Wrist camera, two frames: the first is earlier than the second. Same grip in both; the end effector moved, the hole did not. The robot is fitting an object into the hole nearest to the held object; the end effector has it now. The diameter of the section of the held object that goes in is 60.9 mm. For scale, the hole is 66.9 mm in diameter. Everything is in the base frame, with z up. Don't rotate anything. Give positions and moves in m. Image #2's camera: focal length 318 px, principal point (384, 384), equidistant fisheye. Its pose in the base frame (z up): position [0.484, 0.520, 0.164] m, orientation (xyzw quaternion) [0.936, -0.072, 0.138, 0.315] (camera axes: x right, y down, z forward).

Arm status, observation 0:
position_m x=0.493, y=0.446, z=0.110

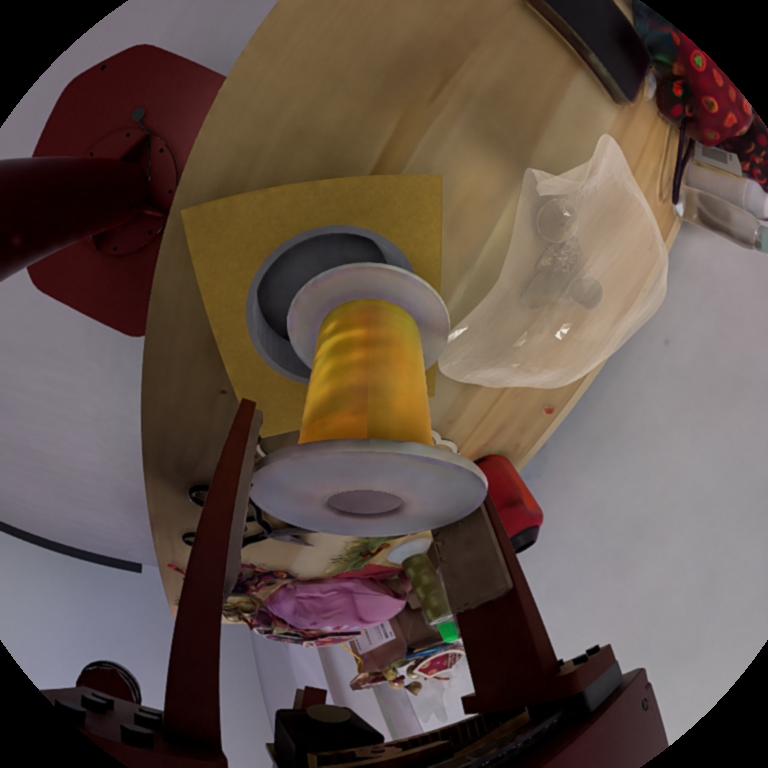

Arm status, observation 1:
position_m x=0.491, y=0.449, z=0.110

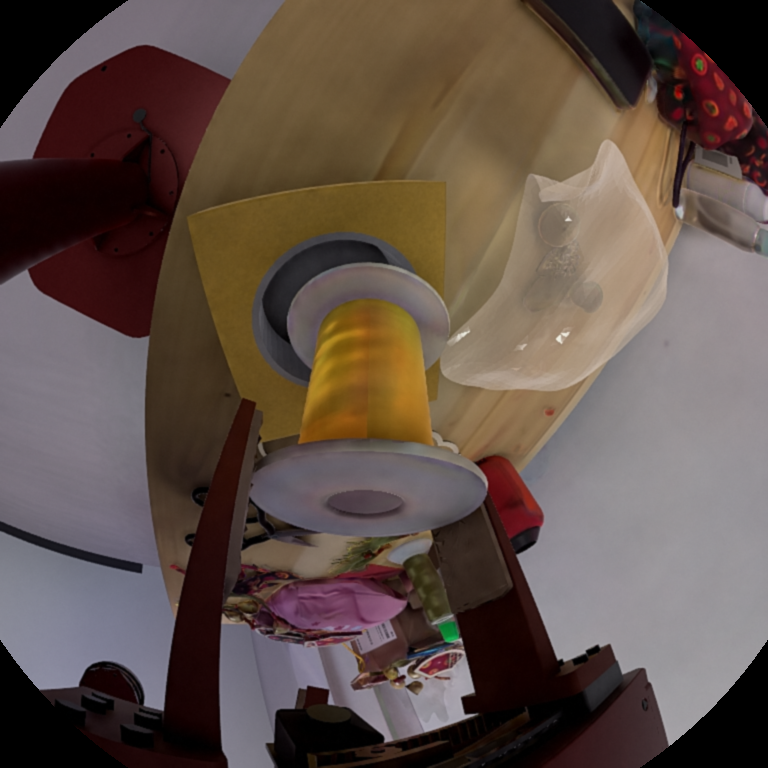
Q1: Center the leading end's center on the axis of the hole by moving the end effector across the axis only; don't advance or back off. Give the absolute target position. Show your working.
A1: Now at x=0.491, y=0.449, z=0.110
Move by x=-0.007, y=0.000, z=0.000
x: 0.491 - 0.007 = 0.484
y: 0.449 + 0.000 = 0.449
z: 0.110 + 0.000 = 0.110
So: x=0.484, y=0.449, z=0.110
